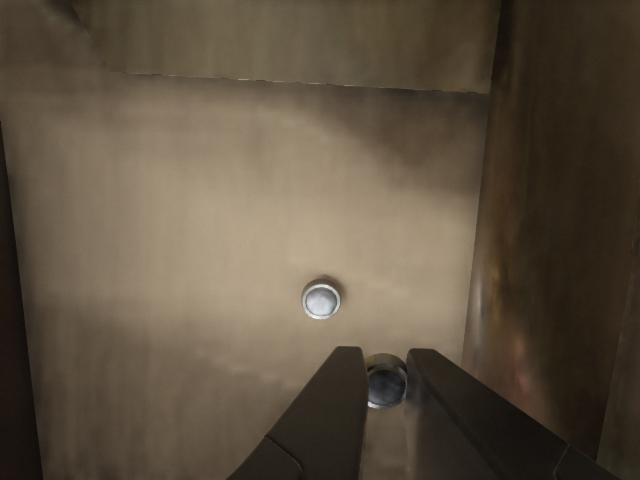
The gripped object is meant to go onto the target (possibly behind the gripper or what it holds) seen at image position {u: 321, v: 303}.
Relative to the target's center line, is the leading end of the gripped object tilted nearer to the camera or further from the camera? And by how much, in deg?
0 degrees

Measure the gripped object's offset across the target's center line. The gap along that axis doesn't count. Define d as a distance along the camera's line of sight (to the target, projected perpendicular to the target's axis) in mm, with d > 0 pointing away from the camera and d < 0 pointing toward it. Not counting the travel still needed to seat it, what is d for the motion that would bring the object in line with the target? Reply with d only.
4.0
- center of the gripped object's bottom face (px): (381, 376)
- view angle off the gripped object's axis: 31 degrees
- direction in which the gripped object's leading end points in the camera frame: [-0.01, -0.33, 0.94]
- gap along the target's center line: 40.0 mm
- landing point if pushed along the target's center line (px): (362, 280)
